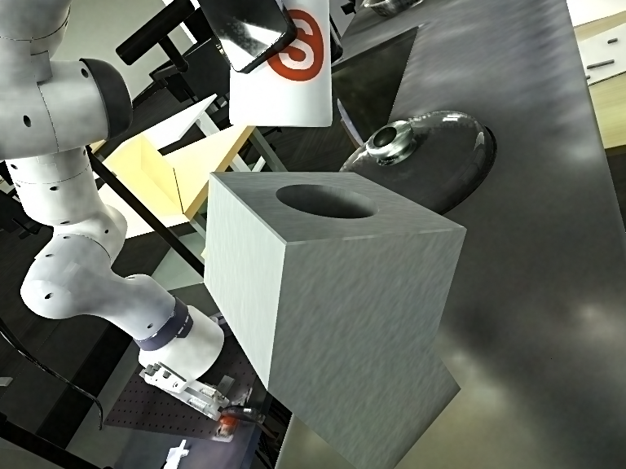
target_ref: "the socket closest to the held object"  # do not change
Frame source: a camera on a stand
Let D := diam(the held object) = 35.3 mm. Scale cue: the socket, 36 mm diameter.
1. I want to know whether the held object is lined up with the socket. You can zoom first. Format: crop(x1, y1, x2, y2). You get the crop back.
crop(100, 0, 480, 380)
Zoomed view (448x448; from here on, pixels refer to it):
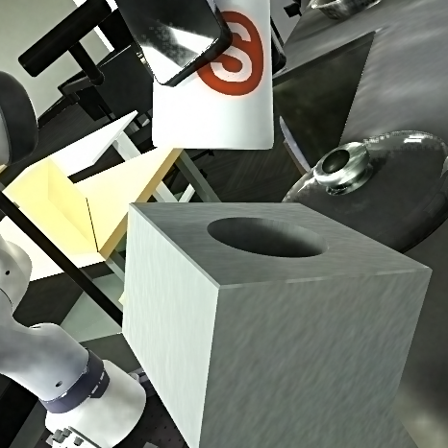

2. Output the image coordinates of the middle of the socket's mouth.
(268, 235)

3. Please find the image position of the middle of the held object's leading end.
(213, 148)

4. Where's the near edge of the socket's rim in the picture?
(269, 255)

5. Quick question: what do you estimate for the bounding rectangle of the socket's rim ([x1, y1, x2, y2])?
[206, 217, 328, 257]

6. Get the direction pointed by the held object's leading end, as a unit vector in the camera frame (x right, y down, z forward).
[-0.02, 0.97, 0.23]

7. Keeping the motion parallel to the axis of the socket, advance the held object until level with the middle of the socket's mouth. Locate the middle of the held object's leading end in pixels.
(206, 217)

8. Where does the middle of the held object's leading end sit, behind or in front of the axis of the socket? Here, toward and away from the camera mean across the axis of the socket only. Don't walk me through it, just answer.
behind

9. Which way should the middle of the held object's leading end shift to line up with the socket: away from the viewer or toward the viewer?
toward

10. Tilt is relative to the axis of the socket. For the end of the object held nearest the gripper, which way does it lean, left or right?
left

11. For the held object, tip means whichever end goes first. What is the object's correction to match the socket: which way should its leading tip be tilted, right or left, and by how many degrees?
Left, 7 degrees

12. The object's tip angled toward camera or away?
toward

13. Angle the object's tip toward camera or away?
away
